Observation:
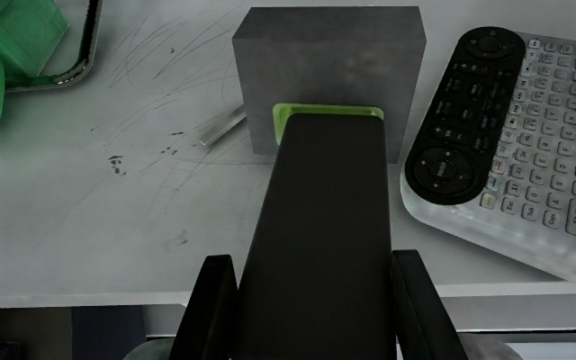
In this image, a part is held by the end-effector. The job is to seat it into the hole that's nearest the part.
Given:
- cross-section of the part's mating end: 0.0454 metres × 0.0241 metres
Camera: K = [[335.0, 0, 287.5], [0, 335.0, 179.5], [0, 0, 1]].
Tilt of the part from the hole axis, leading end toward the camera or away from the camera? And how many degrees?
away, 1°

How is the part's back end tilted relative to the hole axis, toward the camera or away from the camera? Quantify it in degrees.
toward, 1°

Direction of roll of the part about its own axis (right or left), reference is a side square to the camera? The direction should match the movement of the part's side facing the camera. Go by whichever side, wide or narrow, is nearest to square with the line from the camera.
left

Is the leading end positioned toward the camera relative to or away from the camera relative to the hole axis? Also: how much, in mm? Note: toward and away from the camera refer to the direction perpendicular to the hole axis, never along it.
toward, 0.3 mm

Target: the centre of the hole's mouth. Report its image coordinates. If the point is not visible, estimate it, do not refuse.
(326,129)

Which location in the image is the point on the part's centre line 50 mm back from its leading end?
(326,210)

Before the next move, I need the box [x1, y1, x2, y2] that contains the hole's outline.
[278, 106, 377, 150]

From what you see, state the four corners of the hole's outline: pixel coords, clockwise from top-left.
(278,106), (377,110), (371,150), (282,145)

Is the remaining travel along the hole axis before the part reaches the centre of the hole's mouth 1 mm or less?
yes

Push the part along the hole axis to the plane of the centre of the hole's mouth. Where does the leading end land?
(335,129)

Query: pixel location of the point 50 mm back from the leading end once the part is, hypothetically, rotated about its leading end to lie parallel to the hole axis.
(325,211)

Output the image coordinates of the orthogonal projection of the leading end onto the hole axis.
(326,130)

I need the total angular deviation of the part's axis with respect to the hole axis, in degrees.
1°
